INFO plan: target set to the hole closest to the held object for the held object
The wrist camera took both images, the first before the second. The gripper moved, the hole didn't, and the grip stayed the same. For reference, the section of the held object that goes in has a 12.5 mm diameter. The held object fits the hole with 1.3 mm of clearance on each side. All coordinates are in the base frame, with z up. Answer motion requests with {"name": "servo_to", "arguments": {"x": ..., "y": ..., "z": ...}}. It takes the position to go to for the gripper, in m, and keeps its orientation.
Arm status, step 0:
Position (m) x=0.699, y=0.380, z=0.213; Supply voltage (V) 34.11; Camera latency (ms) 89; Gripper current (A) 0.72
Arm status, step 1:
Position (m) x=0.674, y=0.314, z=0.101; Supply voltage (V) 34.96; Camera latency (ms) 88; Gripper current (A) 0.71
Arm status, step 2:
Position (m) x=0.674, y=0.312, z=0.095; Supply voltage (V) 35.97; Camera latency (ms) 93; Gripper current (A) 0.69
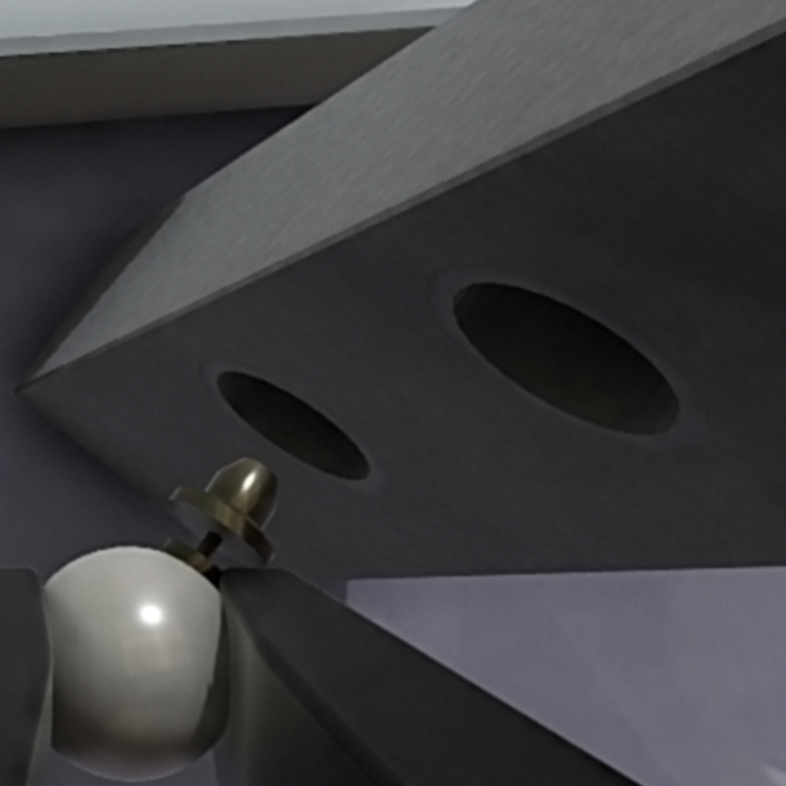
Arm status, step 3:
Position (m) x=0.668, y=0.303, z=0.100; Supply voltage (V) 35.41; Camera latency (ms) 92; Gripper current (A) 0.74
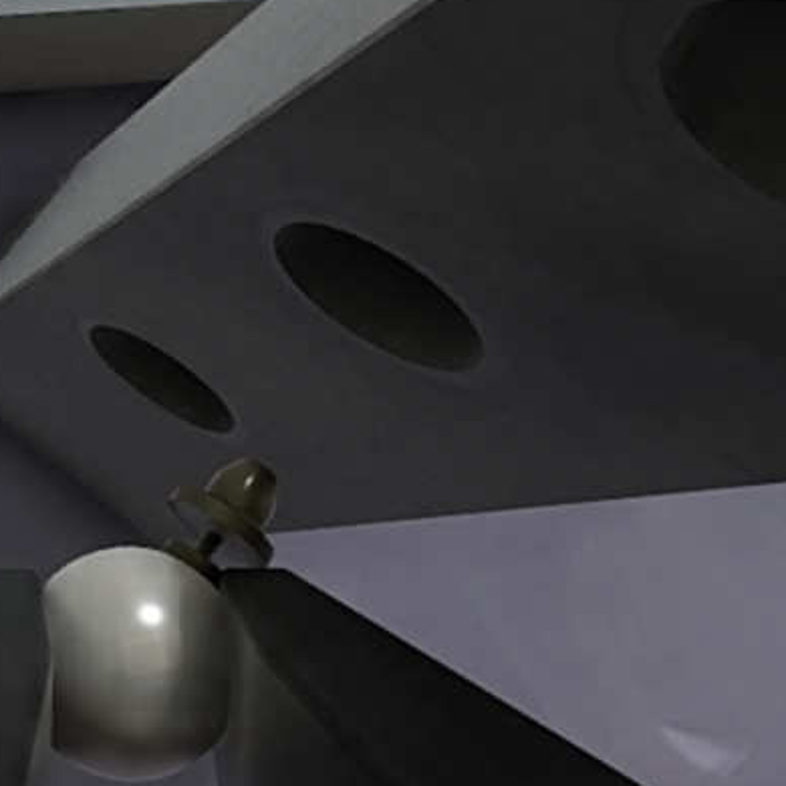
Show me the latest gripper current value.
0.74 A
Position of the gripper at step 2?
x=0.674, y=0.312, z=0.095
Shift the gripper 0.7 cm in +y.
{"name": "servo_to", "arguments": {"x": 0.668, "y": 0.310, "z": 0.100}}
